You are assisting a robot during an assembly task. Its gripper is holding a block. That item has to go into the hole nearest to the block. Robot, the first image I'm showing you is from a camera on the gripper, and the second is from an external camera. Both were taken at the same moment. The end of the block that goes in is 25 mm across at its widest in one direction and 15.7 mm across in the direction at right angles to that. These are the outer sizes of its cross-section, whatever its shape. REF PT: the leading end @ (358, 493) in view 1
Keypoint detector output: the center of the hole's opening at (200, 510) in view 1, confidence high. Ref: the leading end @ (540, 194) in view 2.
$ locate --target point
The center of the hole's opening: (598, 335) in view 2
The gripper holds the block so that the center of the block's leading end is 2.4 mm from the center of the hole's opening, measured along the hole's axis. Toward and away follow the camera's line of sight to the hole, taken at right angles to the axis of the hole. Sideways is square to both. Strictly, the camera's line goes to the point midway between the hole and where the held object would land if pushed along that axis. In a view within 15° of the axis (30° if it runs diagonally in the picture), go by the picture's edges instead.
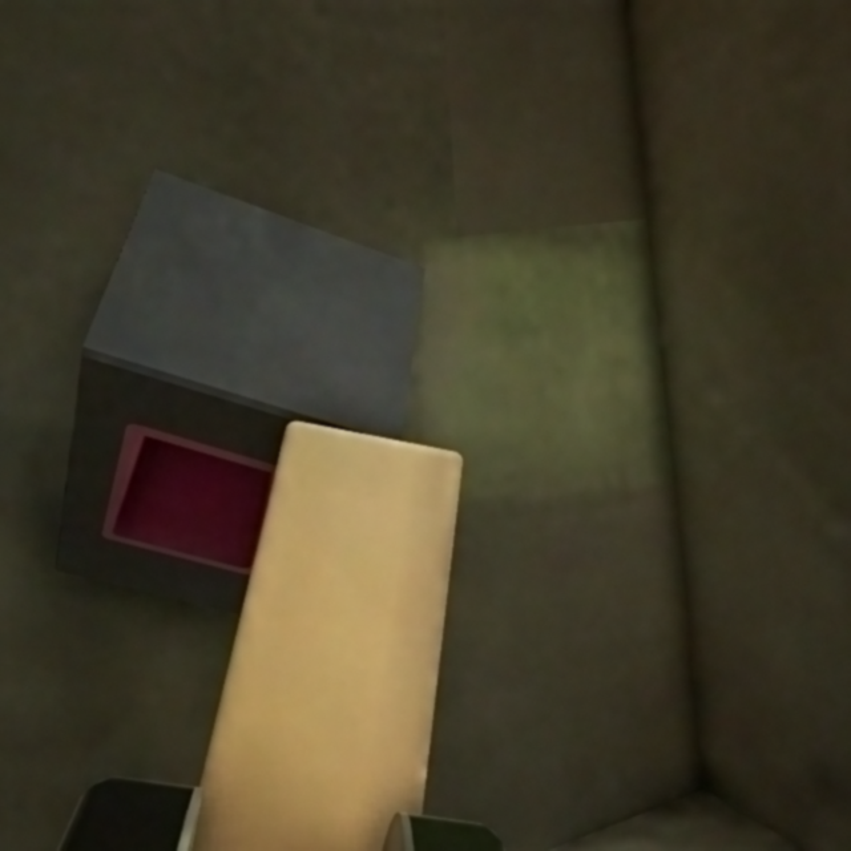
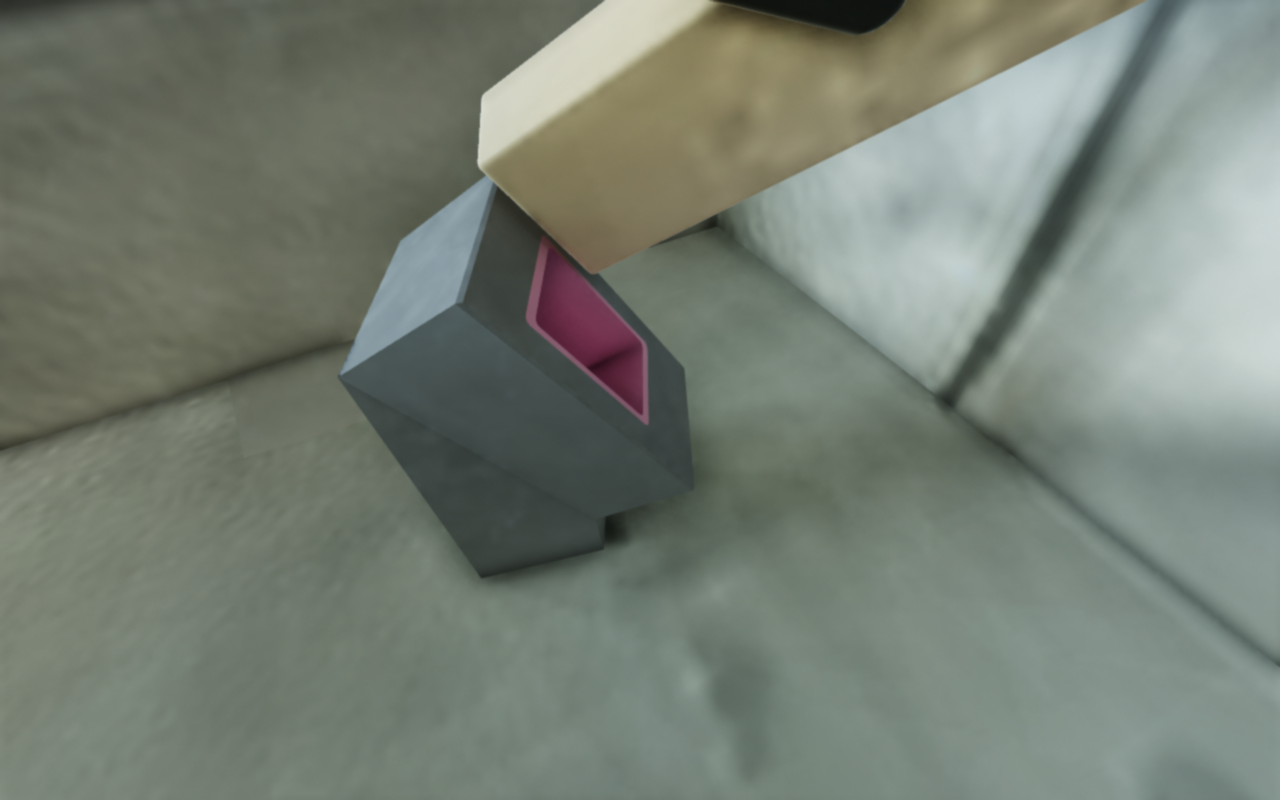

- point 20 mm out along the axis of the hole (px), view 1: (150, 690)
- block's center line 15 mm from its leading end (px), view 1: (335, 645)
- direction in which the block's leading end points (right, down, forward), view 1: [0.10, -0.86, 0.51]
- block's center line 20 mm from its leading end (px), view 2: (657, 118)
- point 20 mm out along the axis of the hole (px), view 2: (711, 279)
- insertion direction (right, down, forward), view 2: [-0.84, 0.34, 0.43]
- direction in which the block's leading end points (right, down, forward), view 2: [-0.86, 0.34, 0.39]
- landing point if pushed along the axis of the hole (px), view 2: (528, 202)
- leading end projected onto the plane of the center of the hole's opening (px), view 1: (362, 472)
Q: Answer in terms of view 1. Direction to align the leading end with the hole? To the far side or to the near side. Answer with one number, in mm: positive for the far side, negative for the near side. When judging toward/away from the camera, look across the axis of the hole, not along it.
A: 16.1
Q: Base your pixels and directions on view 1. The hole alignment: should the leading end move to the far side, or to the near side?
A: far side
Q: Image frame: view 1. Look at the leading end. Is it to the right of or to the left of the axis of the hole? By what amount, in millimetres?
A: right, 15.4 mm
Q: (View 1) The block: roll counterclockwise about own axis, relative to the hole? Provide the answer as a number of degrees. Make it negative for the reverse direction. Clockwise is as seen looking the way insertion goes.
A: 11
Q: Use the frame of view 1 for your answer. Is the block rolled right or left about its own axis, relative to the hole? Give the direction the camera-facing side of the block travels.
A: left
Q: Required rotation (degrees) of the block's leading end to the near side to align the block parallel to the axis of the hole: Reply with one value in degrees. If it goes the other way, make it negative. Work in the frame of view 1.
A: -2
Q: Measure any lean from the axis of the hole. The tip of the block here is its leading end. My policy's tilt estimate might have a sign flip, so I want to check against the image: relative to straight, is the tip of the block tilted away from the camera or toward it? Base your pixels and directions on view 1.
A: The tip is tilted toward the camera.
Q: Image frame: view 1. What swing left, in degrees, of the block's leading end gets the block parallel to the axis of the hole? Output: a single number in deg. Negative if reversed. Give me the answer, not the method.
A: -1
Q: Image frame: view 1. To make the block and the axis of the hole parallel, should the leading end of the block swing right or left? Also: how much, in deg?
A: right, 1°
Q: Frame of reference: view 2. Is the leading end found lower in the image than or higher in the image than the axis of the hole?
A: higher
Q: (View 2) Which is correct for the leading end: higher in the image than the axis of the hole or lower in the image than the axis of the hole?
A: higher
